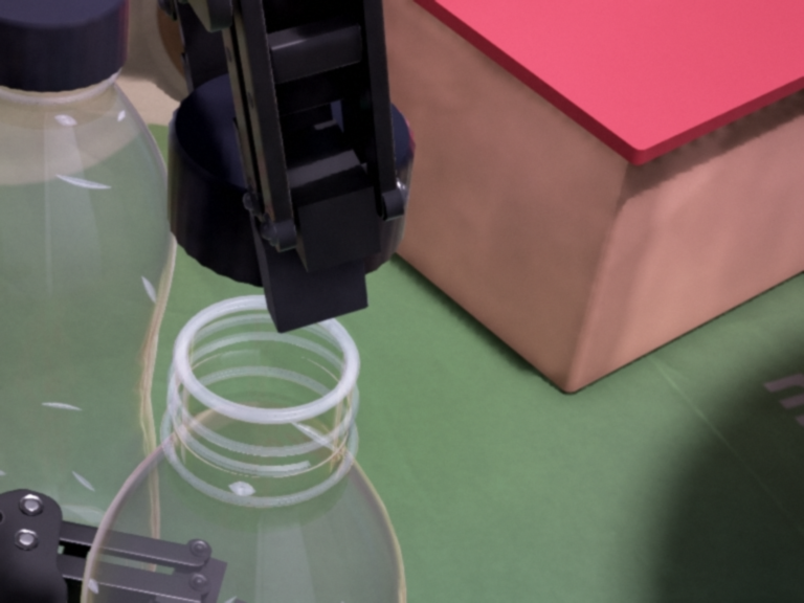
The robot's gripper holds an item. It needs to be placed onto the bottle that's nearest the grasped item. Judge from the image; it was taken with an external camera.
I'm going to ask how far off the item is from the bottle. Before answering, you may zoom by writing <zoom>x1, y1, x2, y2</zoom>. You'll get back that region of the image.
<zoom>90, 70, 460, 440</zoom>
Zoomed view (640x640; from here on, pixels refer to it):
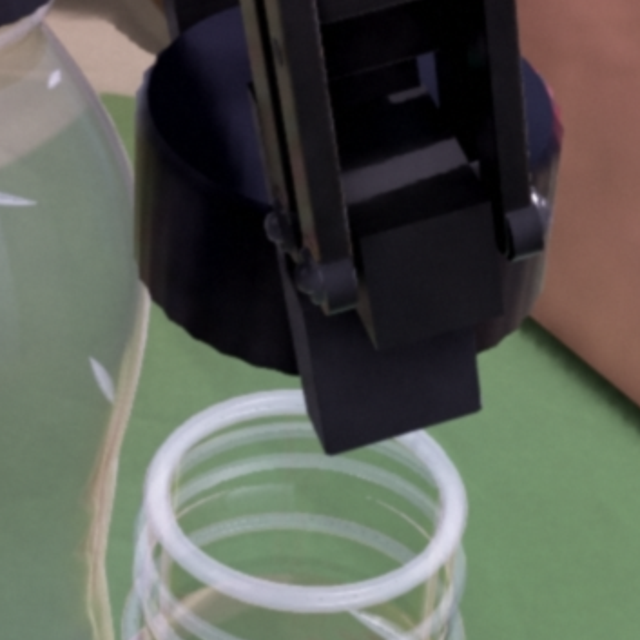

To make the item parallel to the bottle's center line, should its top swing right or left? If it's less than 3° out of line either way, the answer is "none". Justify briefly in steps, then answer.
Leading end at (341, 252)
10 mm back along its center line: (347, 168)
If it were straight, that would be at (349, 168)
The difference has a component of 2.1 px left
At about 10.49 px/mm, that's 2.1 / 10.49 = 0.2 mm
Its top leans asin(0.2 / 10) = 1° that way, so its leading end points right
Final answer: none

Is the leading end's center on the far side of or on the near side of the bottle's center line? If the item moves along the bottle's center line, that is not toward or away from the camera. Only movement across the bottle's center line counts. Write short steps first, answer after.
Leading end at (341, 252), bottle at (307, 488)
Gap along the axis ≈ 28.9 mm
Pushed straight on, it lands at (320, 474)
Its miss has a component of 14.8 px to the far side
Scale that way ≈ 6.32 px/mm
Offset = 14.8 / 6.32 = 2.3 mm
Final answer: far side
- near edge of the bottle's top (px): (296, 599)
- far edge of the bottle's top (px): (316, 386)
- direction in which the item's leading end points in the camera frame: [-0.10, 0.77, 0.63]
